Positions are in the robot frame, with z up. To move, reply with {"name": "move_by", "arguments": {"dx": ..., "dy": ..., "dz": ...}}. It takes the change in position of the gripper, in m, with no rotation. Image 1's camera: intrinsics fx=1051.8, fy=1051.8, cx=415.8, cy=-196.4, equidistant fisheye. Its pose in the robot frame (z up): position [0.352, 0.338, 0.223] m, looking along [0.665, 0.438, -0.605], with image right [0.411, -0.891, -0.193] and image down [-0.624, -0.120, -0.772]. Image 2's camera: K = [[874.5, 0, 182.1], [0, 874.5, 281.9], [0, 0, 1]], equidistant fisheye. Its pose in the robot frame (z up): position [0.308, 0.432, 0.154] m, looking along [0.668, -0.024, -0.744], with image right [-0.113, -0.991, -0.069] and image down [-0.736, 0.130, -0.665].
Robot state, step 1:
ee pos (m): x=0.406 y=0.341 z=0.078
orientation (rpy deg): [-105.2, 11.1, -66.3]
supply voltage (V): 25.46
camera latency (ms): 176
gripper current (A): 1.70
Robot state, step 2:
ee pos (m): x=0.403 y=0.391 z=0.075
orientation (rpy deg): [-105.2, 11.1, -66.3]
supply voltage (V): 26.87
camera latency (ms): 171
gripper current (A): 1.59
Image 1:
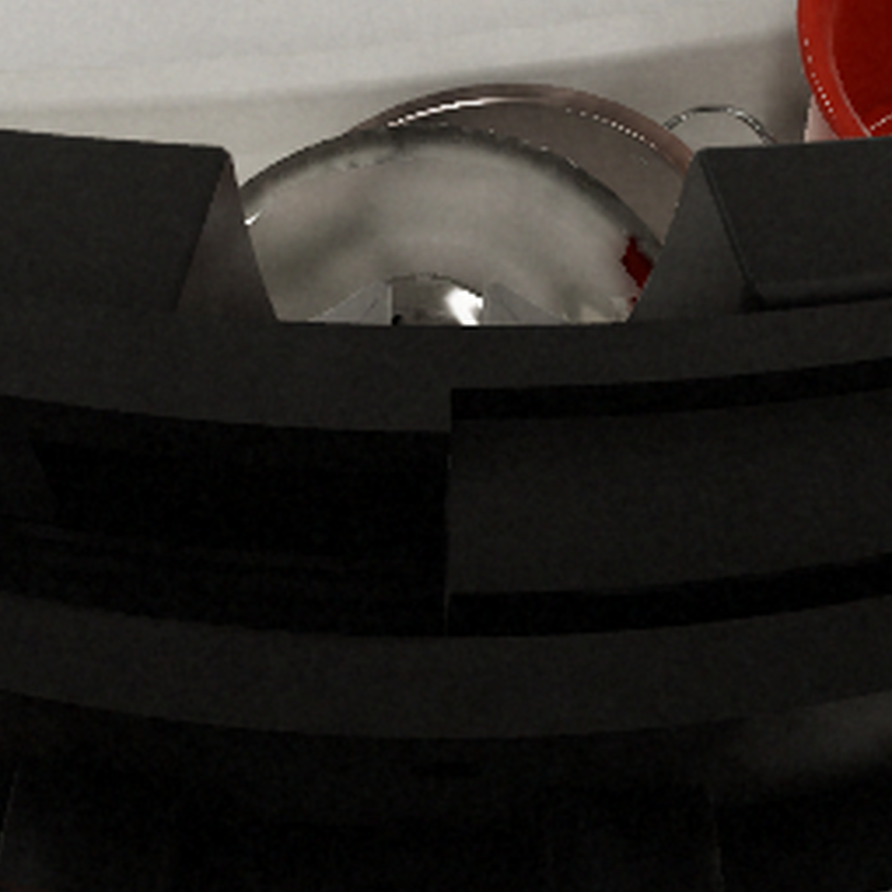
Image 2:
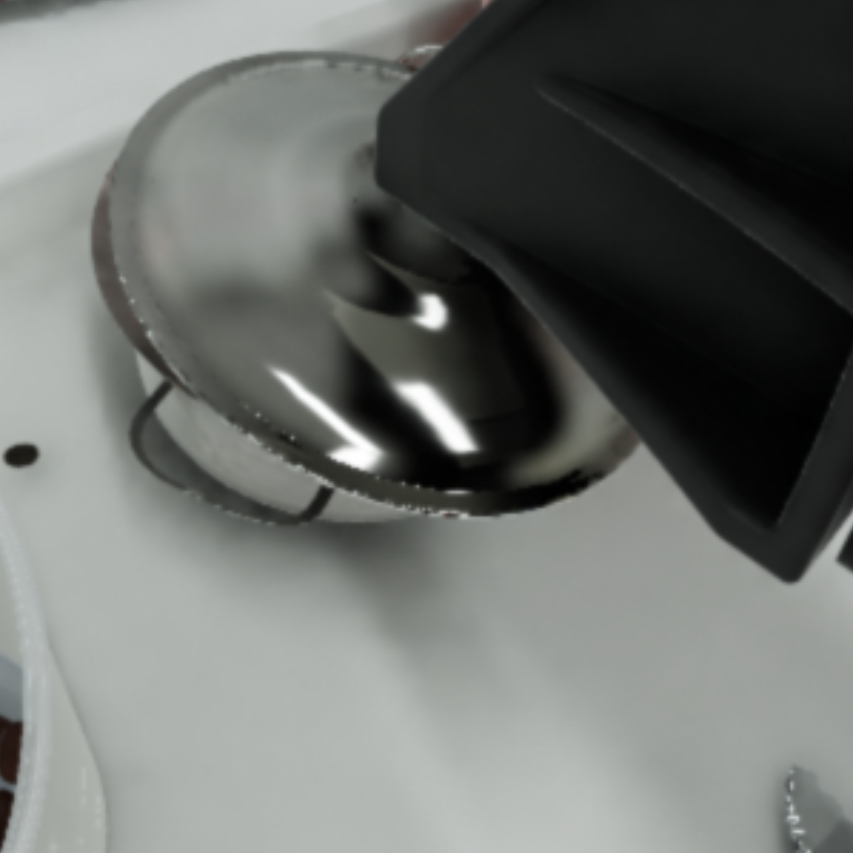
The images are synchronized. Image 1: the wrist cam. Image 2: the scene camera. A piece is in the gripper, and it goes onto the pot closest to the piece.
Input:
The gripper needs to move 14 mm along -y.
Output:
{"name": "move_by", "arguments": {"dx": 0.000, "dy": -0.014, "dz": 0.000}}

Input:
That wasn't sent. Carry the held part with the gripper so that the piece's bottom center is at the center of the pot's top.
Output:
{"name": "move_by", "arguments": {"dx": 0.022, "dy": 0.001, "dz": -0.015}}
